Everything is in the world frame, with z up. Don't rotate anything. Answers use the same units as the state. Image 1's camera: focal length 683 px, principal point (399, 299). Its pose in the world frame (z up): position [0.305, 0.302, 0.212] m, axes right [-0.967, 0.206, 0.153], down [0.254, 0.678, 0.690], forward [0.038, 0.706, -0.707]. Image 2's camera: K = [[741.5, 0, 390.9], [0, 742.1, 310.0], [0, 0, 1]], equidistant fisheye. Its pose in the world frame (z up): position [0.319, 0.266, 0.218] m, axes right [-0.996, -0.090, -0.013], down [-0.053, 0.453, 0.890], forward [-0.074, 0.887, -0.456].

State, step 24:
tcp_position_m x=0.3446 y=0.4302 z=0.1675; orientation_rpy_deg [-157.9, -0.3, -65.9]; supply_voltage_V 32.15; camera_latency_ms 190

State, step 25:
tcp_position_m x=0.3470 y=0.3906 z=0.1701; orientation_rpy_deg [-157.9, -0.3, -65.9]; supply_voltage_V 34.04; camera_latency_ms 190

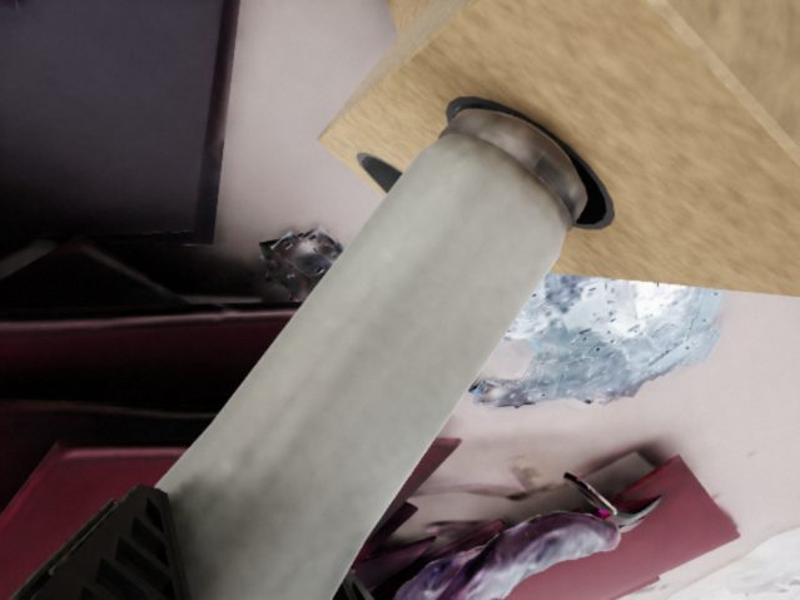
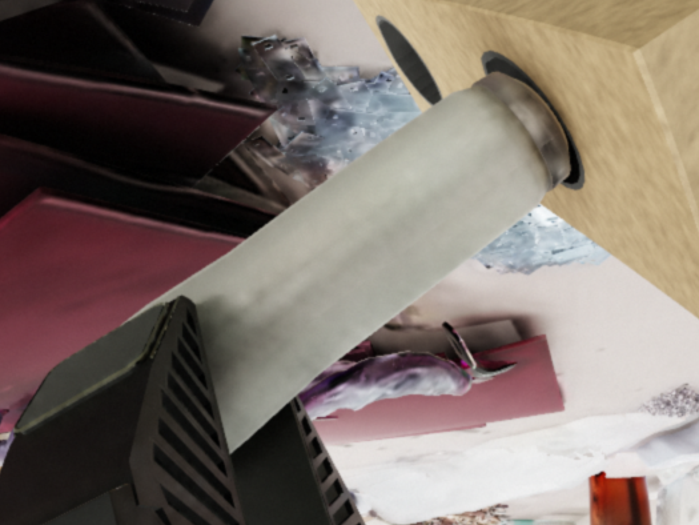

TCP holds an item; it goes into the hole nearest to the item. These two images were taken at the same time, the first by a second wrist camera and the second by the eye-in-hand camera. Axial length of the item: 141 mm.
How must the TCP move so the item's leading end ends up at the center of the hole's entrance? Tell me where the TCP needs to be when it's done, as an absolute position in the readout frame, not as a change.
x=0.3462 y=0.3977 z=0.1647
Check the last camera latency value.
190 ms
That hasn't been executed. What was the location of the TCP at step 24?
x=0.3446 y=0.4302 z=0.1675
